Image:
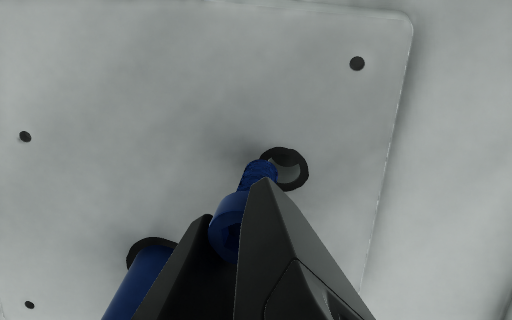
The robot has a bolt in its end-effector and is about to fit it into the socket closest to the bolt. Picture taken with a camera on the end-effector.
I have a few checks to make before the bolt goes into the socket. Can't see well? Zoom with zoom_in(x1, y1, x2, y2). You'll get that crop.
zoom_in(210, 110, 320, 220)
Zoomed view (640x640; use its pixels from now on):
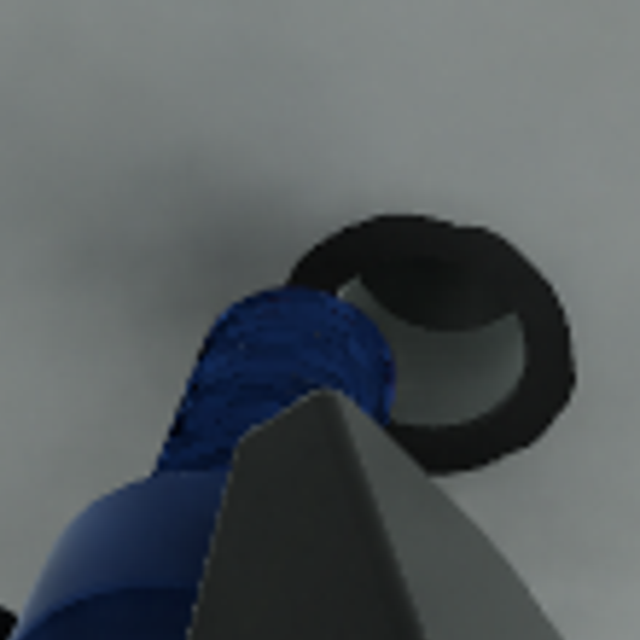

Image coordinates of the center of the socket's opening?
(423, 348)

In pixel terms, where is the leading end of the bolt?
(298, 369)

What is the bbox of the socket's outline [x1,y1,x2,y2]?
[322, 258, 524, 436]

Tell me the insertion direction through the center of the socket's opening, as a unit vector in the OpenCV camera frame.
[0.15, -0.45, 0.88]

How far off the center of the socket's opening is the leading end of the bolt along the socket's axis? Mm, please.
4.5 mm

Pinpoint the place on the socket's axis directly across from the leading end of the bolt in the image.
(411, 399)

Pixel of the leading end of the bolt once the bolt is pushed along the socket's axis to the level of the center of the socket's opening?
(313, 320)

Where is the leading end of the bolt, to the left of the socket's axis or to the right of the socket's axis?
Left
